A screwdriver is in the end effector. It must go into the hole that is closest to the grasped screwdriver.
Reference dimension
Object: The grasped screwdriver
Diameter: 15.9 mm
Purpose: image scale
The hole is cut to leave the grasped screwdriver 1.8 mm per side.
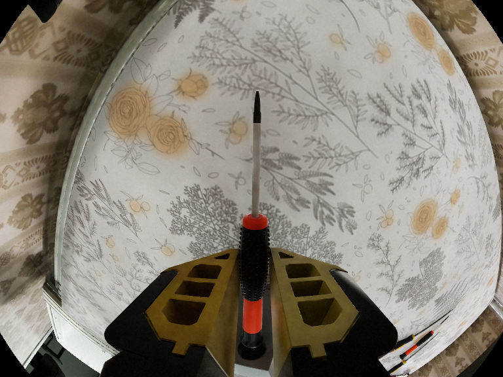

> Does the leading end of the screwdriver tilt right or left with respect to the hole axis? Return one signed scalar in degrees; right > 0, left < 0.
-10

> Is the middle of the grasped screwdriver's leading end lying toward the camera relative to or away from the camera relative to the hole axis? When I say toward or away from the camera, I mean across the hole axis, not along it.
away

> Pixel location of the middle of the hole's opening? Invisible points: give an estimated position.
(251, 348)

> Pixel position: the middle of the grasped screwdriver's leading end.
(251, 339)

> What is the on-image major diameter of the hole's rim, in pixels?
29 px

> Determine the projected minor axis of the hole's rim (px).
23 px

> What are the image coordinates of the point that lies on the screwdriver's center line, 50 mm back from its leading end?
(253, 292)

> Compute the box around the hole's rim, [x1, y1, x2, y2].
[237, 336, 266, 360]

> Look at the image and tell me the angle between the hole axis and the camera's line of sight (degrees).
29°

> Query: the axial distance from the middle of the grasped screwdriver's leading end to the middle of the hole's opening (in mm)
2.4 mm

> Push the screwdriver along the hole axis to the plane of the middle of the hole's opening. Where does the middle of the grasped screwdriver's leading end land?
(252, 340)
